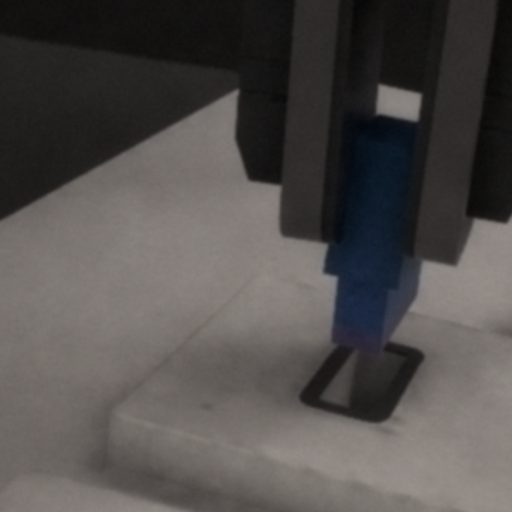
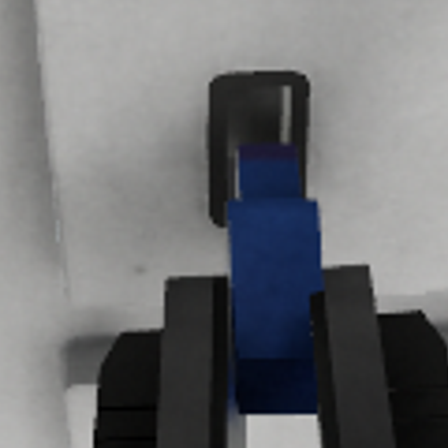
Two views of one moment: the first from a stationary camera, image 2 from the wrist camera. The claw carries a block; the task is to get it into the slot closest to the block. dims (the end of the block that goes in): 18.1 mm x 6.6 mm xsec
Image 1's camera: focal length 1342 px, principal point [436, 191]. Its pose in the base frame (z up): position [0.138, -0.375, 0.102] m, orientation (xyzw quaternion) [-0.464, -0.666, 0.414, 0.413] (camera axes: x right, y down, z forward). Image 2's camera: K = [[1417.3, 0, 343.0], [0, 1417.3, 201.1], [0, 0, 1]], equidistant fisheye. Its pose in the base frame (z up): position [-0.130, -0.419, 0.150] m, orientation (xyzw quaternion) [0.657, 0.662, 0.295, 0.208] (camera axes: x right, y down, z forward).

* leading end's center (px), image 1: [375, 319]
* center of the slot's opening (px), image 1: [365, 375]
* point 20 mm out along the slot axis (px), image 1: [388, 238]
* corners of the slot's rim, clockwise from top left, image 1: [358, 340], [410, 354], [371, 413], [315, 398]
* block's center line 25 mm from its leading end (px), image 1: [398, 144]
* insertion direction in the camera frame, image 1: [-0.17, 0.93, 0.32]
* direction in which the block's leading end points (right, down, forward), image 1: [-0.13, 0.91, 0.38]
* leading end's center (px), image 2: [264, 199]
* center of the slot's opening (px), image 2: [258, 152]
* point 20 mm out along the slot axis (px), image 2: [270, 269]
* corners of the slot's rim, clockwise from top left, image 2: [226, 88], [292, 86], [287, 212], [226, 215]
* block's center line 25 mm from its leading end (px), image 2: [277, 372]
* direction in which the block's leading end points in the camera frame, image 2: [-0.09, -0.72, 0.69]
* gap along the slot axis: 8.4 mm
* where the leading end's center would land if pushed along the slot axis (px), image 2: [259, 152]
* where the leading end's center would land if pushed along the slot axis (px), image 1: [366, 375]

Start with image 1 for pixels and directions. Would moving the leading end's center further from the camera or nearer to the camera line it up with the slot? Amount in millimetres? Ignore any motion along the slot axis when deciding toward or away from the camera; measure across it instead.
0.0 mm

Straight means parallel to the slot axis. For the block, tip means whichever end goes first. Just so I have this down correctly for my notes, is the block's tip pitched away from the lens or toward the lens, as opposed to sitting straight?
Away

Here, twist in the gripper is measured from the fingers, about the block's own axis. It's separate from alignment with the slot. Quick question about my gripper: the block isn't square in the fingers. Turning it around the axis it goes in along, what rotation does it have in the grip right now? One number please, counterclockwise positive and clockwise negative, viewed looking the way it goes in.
-6°

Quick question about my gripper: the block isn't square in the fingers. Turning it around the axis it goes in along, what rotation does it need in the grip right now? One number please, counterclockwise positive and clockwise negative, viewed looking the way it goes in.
6°

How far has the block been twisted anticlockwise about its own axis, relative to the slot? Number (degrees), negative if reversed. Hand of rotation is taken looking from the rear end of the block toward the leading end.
-1

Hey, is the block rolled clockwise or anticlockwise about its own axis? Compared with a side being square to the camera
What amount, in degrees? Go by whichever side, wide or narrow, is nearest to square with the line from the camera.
clockwise, 14°

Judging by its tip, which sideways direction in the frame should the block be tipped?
Left

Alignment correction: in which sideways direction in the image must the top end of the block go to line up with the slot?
Right
